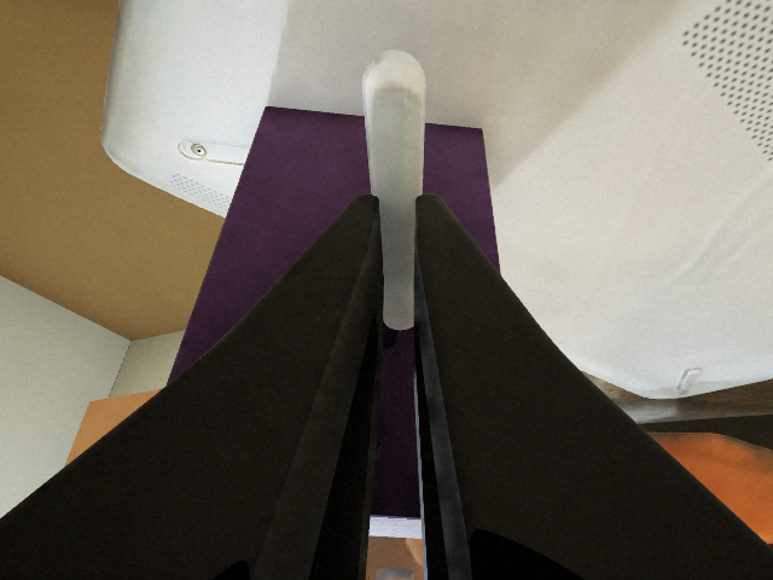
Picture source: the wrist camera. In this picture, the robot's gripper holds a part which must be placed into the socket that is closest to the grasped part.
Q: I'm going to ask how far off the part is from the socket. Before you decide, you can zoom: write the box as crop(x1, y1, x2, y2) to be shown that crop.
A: crop(330, 210, 510, 390)
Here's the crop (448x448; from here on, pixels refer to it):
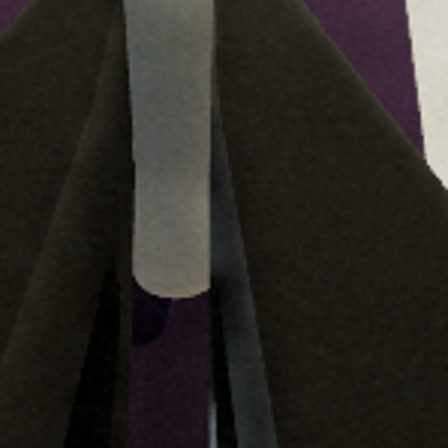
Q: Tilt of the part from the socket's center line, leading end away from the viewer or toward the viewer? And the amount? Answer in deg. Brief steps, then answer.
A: Leading end at (175, 295)
20 mm back along its center line: (170, 105)
If it were straight, that would be at (216, 129)
The difference has a component of 18.2 px away from the viewer
At about 13.67 px/mm, that's 18.2 / 13.67 = 1.3 mm
Its back end leans asin(1.3 / 20) = 4° that way, so its leading end points toward the viewer
Final answer: 4° toward
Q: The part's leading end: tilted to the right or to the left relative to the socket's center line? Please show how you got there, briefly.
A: Leading end at (175, 295)
20 mm back along its center line: (170, 105)
If it were straight, that would be at (216, 129)
The difference has a component of 50.0 px to the left
At about 17.44 px/mm, that's 50.0 / 17.44 = 2.9 mm
Its back end leans asin(2.9 / 20) = 8° that way, so its leading end points to the right
Final answer: right
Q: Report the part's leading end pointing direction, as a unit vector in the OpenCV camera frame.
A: [0.04, 0.62, 0.78]
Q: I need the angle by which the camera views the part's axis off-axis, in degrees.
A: 33
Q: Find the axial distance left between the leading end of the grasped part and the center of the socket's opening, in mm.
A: 3.8
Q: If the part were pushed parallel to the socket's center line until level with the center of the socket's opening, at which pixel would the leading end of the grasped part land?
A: (169, 318)
